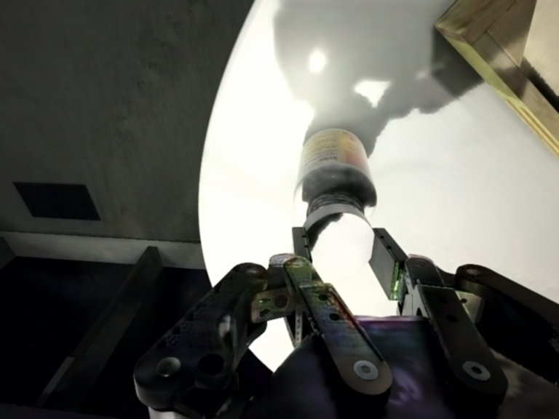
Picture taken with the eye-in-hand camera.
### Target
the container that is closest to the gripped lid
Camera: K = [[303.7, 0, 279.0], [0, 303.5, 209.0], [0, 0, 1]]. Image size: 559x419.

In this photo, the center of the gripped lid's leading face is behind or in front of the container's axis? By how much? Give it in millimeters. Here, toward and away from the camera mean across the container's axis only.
4.8 mm in front

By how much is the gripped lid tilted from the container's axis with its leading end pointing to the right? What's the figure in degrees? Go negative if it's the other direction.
-9

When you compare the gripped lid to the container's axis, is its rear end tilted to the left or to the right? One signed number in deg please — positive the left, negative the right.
-9

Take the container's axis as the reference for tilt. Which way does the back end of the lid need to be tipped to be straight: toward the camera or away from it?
The back end needs to be tipped away from the camera.

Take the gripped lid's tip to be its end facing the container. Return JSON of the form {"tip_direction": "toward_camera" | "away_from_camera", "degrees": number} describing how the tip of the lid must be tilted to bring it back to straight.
{"tip_direction": "toward_camera", "degrees": 12}
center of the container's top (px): [335, 227]
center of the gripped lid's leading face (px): [335, 236]
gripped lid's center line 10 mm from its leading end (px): [338, 244]
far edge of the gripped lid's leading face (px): [337, 265]
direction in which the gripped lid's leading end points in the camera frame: [-0.01, -0.39, 0.92]
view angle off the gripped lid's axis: 30°
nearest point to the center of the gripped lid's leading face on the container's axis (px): [336, 242]
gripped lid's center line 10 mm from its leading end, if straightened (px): [335, 248]
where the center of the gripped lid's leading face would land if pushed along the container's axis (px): [334, 220]
